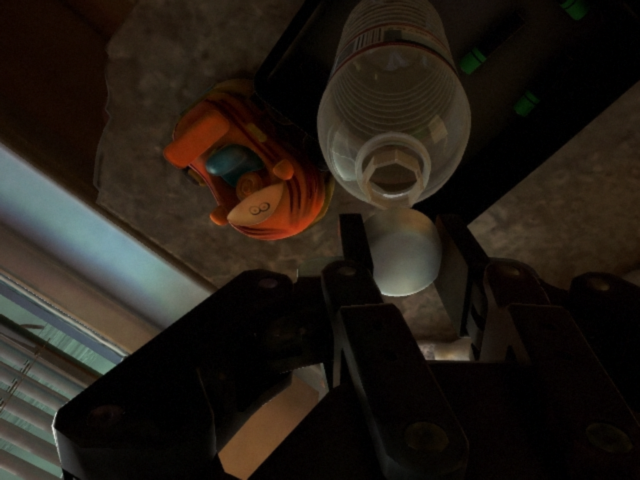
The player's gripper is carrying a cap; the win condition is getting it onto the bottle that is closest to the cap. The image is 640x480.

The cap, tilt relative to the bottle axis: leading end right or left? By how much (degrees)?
left, 8°

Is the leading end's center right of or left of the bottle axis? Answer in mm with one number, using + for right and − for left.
0.9

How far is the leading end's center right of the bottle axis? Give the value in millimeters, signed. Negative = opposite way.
0.9

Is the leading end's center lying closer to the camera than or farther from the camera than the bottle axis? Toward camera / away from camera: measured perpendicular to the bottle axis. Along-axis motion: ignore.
farther

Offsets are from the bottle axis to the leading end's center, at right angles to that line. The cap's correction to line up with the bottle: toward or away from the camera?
Toward

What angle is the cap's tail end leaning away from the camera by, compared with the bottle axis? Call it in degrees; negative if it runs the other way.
-3

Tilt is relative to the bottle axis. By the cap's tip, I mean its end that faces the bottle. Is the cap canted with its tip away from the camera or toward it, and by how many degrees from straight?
Tip away from the camera, 3°
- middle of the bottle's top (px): [392, 186]
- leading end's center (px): [396, 244]
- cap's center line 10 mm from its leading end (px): [400, 262]
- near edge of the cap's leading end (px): [395, 207]
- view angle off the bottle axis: 29°
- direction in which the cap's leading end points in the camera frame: [-0.02, -0.52, 0.85]
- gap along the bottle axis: 27.5 mm
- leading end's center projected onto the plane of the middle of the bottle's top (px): [395, 199]
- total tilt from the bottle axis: 8°
